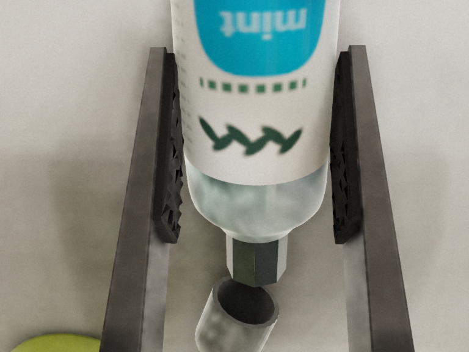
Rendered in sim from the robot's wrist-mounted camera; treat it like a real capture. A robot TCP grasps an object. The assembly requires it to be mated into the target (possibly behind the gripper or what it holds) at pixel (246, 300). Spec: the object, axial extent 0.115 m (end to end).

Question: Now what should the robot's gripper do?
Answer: Swing the object's rear end 18° right and 6° farther from the camera, pivoting on its leading end. Shift the object 0.16 cm right. Then slide it straight in.
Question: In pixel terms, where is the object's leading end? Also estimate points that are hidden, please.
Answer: (256, 267)
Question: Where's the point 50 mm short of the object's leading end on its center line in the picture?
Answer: (256, 130)
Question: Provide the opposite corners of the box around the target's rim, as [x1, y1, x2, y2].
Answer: [217, 278, 274, 324]
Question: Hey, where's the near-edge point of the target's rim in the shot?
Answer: (237, 320)
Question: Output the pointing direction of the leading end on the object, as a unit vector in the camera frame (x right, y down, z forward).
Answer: [0.02, 0.86, 0.50]
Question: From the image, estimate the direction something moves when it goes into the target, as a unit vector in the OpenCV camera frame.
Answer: [-0.31, 0.82, 0.48]
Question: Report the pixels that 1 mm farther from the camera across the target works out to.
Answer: 1.9
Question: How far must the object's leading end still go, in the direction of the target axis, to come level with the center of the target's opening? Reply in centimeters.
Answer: 1.49 cm
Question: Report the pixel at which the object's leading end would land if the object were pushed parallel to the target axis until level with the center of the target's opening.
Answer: (241, 298)
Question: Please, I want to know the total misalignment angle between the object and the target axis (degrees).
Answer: 20°
